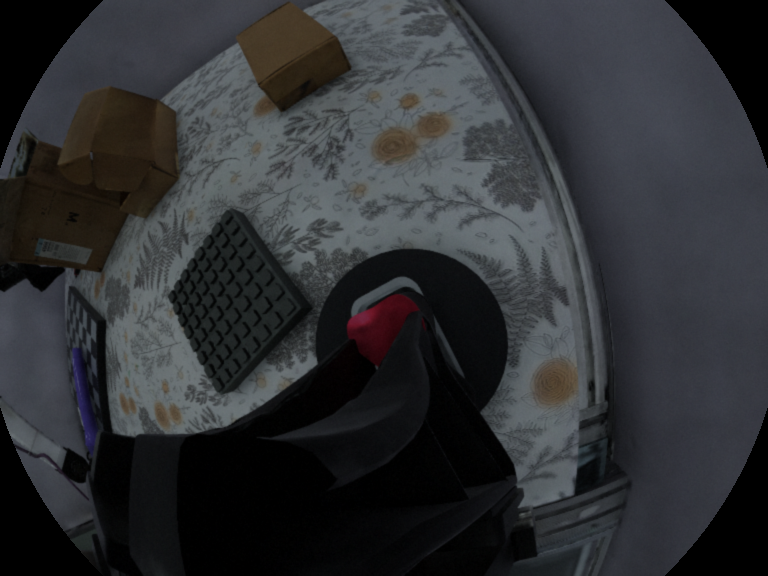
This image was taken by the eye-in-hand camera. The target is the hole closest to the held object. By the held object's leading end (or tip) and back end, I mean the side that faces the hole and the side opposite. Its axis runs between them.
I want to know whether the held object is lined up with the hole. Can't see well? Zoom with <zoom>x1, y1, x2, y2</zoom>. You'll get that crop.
<zoom>250, 200, 520, 470</zoom>
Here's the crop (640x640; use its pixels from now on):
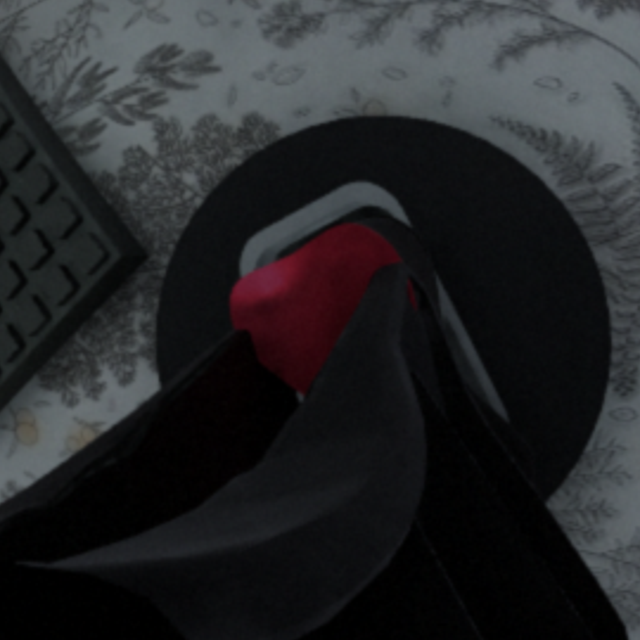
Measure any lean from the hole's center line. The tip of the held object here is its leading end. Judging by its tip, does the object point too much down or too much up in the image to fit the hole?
up
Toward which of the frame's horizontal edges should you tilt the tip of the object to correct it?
Toward the bottom edge
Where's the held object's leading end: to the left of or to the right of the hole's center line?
Right
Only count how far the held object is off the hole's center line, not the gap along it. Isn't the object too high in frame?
No
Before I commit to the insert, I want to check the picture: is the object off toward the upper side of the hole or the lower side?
It's off toward the lower side in the picture.
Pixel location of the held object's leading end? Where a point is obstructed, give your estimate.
[397, 392]
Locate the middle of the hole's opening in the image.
[373, 352]
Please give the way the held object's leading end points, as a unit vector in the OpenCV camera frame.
[0.26, -0.02, 0.97]
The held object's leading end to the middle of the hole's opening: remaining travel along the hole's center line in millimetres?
Hard to tell when looking along the axis: roughly 25 to 44 mm. A look from the side would settle it.
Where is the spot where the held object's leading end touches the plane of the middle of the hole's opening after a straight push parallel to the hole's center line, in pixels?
[407, 371]
